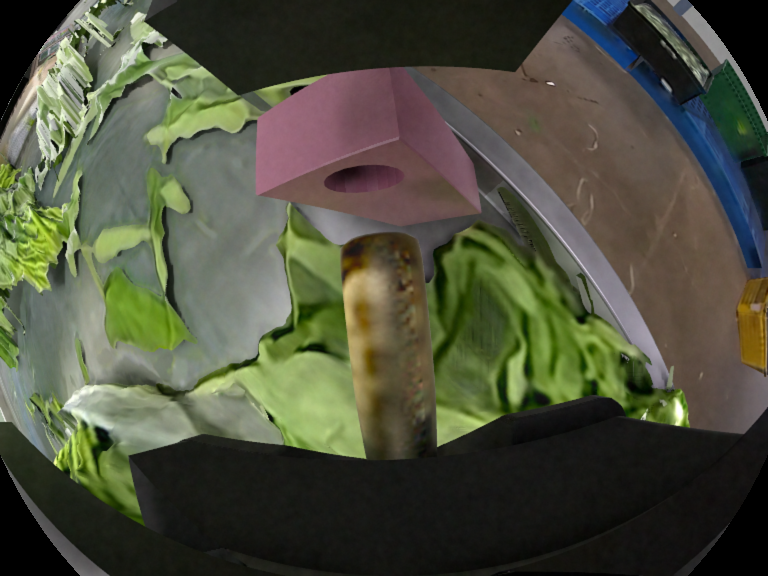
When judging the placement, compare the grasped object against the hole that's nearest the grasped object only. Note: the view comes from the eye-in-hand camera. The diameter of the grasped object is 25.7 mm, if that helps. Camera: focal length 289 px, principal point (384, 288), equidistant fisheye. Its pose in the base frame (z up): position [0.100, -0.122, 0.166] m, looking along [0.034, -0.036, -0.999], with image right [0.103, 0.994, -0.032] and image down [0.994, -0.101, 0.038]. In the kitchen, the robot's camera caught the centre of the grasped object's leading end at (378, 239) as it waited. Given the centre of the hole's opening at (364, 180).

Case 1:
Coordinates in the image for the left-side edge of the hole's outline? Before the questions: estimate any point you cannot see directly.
(324, 185)
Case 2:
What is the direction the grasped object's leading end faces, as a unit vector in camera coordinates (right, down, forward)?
[-0.11, -0.99, 0.04]
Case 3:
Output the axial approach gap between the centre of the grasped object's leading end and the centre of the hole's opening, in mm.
21.1
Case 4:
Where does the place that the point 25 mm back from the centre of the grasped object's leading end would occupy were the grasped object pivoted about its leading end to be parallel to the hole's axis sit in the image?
(387, 318)
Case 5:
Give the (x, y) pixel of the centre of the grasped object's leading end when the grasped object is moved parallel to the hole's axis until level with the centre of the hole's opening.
(372, 177)
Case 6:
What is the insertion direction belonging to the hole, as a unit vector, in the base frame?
[-1.00, 0.00, 0.00]
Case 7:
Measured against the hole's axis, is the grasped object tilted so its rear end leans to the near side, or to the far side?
near side
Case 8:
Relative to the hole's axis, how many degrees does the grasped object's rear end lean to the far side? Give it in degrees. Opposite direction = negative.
-4.6
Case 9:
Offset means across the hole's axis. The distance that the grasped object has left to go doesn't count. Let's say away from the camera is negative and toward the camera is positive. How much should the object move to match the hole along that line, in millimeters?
-2.4 mm
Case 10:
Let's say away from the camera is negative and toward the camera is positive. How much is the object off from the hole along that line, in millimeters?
+2.4 mm
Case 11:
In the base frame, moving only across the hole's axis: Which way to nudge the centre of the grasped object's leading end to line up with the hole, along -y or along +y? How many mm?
3.0 mm -y
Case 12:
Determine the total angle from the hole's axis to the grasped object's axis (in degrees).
4.6
